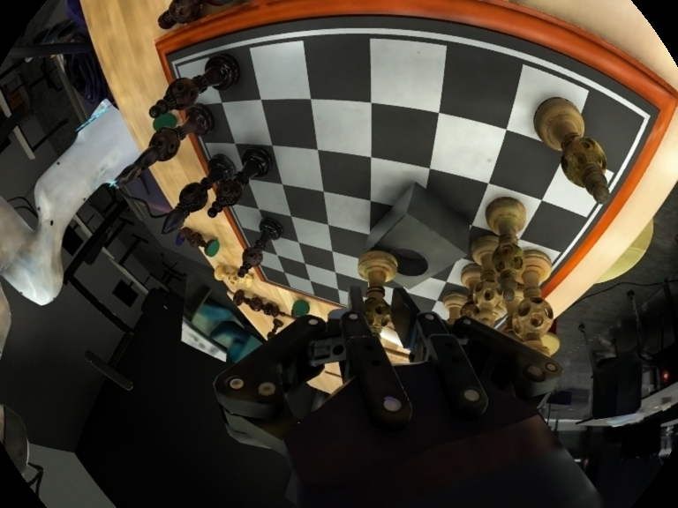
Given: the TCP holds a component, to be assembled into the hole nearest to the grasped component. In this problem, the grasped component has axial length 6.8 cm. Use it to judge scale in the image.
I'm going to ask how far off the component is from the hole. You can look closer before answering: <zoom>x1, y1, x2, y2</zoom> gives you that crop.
<zoom>290, 180, 450, 340</zoom>
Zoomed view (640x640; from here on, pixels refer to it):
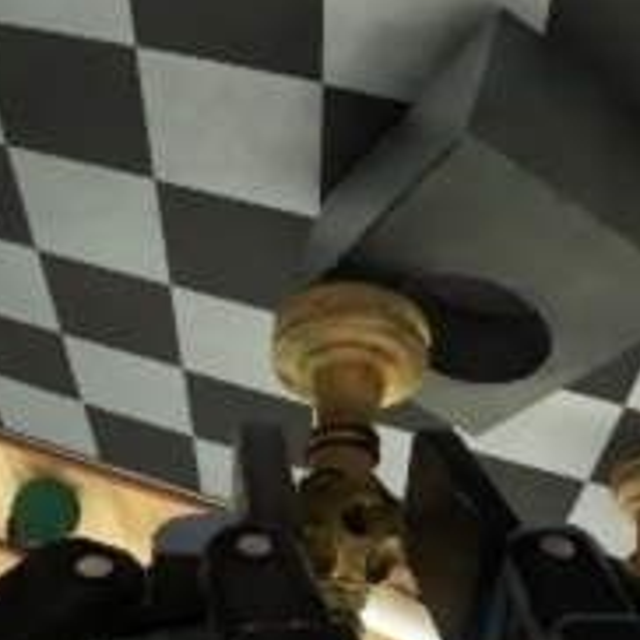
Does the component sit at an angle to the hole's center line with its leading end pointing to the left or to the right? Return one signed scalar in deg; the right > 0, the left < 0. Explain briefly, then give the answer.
Leading end at [352, 329]
50 mm back along its center line: [334, 583]
If it were straight, that would be at [259, 574]
The difference has a component of 73.6 px to the right
At about 6.38 px/mm, that's 73.6 / 6.38 = 11.5 mm
Its tail end leans asin(11.5 / 50) = 13° that way, so its leading end points to the left
=> -13
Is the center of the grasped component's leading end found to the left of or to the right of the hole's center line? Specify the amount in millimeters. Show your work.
Leading end at [352, 329], hole at [466, 332]
Gap along the axis ≈ 6.3 mm
Pushed straight in, it lands at [362, 302]
Its miss has a component of 108.7 px to the left
Scale that way ≈ 5.44 px/mm
Offset = 108.7 / 5.44 = 20.0 mm
=> left, 20.0 mm
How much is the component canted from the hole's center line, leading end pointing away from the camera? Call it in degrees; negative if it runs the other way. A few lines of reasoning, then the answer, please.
If it were straight, the component would be seen about 56° from end-on
It's seen about 52° from end-on
Its tail end leans 56 - 52 = 4° nearer to the camera, so its leading end points further from the camera
=> 4
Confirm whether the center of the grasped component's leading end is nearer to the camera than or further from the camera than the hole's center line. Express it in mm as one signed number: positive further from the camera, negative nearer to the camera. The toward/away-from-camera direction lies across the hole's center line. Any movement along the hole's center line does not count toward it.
1.3
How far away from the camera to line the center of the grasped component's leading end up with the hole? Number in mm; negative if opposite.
-1.3
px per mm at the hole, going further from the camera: 3.3
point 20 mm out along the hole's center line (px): [440, 422]
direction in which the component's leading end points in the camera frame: [0.14, -0.77, 0.63]
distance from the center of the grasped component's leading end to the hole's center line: 20.0 mm
